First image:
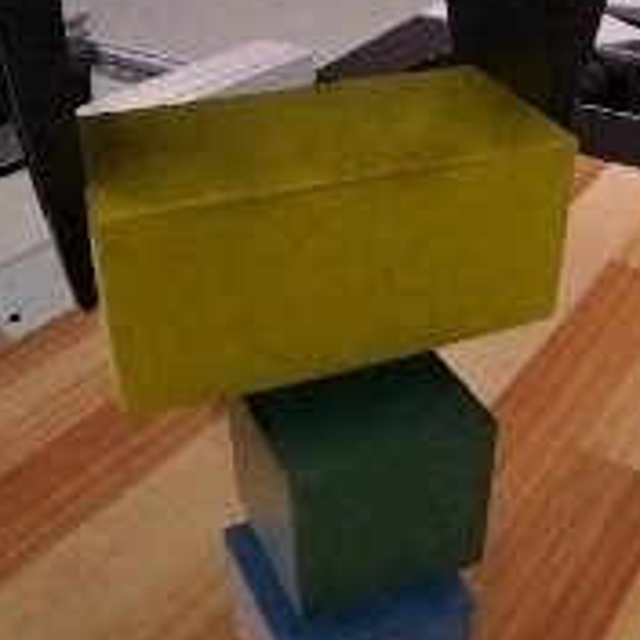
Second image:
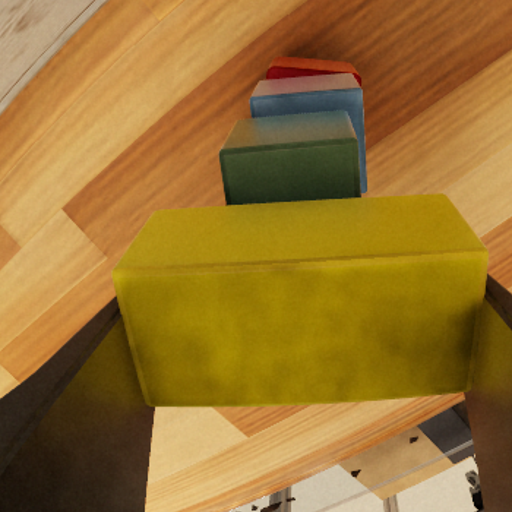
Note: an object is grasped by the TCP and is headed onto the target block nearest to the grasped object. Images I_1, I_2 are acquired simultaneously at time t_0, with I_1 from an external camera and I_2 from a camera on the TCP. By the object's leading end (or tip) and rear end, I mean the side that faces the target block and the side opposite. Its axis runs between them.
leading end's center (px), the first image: [319, 311]
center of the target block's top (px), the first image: [354, 387]
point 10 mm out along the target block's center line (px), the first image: [353, 326]
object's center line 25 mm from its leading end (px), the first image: [317, 150]
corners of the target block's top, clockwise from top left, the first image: [220, 353], [402, 311], [501, 419], [292, 482]
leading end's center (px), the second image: [303, 264]
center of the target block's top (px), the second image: [294, 209]
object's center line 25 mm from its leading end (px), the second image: [303, 330]
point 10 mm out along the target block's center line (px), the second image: [293, 229]
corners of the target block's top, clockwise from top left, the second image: [217, 151], [357, 139], [364, 263], [237, 273]
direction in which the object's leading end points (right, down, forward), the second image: [0.01, -0.38, 0.93]
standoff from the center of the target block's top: 0.69 cm
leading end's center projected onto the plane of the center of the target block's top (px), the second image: [303, 249]
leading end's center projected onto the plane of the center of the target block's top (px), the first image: [320, 351]

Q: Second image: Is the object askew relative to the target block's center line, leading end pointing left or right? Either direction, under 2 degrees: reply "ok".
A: ok

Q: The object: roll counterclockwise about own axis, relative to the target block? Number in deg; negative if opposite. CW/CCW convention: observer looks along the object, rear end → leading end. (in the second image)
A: -2

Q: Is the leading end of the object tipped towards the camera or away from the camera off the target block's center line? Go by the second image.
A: away

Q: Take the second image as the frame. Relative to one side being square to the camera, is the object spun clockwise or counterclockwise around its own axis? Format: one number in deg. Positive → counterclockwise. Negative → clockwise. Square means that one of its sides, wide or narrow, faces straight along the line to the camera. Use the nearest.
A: 3

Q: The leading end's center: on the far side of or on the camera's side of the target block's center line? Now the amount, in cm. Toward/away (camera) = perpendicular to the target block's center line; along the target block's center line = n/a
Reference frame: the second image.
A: far side, 0.94 cm

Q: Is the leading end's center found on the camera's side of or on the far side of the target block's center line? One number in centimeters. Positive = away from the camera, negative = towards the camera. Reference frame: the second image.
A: 0.94
